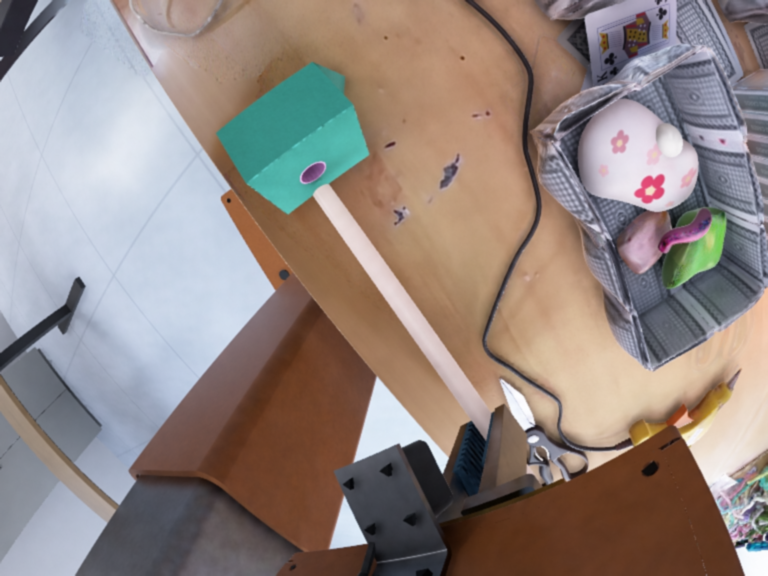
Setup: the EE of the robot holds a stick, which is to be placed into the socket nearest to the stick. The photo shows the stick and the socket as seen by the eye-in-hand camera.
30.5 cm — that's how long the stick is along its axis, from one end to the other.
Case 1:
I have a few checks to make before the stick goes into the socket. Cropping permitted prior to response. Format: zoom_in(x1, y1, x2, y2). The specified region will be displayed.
zoom_in(240, 140, 350, 250)
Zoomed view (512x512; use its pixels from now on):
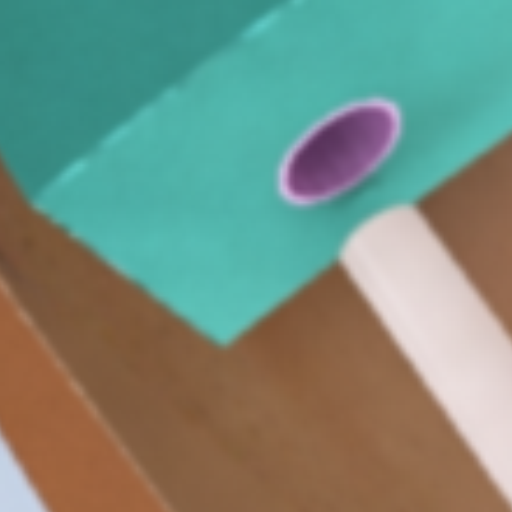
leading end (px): x=379, y=235
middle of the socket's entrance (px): x=340, y=152
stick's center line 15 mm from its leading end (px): x=446, y=329
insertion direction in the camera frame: [-0.58, -0.80, 0.12]
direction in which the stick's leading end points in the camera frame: [-0.57, -0.81, 0.14]
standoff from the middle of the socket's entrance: 0.0081 m
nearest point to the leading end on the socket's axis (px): x=377, y=201
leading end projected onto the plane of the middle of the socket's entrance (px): x=343, y=187

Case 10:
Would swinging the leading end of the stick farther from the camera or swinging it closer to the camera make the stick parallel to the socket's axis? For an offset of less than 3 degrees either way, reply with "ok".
ok

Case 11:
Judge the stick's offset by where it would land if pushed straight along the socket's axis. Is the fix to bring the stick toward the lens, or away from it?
Toward the lens, 7.5 mm.

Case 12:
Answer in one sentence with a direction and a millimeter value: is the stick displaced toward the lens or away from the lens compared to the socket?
It is displaced 7.5 mm away from the lens.
